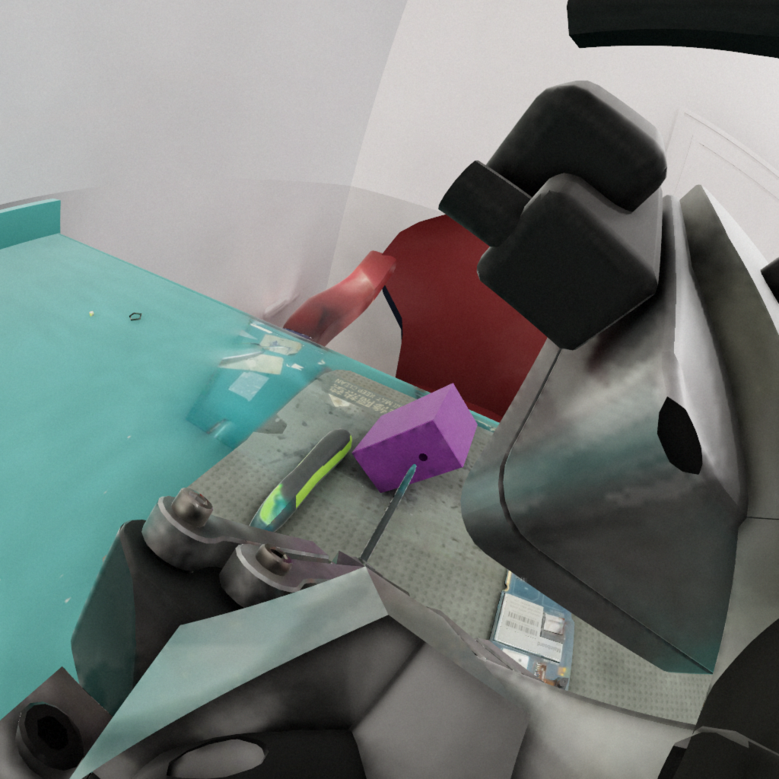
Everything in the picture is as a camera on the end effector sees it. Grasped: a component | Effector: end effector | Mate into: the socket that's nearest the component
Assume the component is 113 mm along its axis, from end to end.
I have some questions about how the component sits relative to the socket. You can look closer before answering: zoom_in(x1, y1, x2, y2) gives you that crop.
zoom_in(360, 410, 460, 510)
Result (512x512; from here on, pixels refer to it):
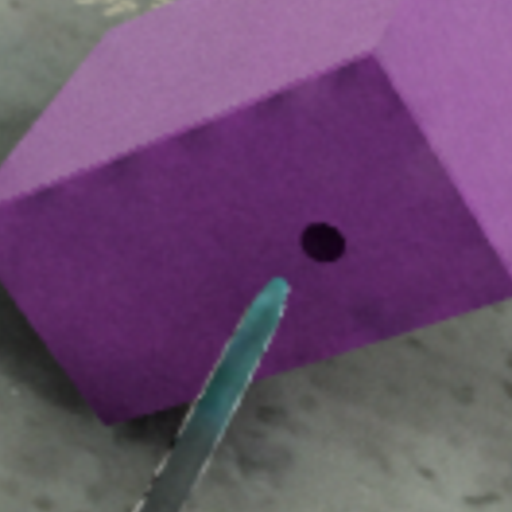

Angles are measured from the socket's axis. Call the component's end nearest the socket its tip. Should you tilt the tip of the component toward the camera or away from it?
away

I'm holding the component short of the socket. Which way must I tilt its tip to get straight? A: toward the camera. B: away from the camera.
B

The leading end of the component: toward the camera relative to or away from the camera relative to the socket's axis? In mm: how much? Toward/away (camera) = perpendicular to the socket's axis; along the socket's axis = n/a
away, 2.1 mm

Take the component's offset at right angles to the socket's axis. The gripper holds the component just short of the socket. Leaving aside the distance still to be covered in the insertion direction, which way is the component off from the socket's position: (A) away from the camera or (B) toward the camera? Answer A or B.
A

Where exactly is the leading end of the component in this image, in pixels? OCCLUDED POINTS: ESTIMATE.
[279, 284]

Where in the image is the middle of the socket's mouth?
[322, 242]

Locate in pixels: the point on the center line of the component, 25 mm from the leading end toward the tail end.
[181, 469]

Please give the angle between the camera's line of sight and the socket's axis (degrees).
39.0°

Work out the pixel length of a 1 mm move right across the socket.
9.7

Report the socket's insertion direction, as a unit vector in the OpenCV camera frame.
[0.36, -0.42, 0.84]

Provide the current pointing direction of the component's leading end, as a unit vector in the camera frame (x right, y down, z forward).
[0.40, -0.55, 0.73]

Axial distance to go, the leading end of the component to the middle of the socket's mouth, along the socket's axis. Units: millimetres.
6.5 mm

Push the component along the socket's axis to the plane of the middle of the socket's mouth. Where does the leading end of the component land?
[298, 248]

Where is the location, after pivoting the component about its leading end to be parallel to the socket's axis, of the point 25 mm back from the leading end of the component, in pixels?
[194, 441]
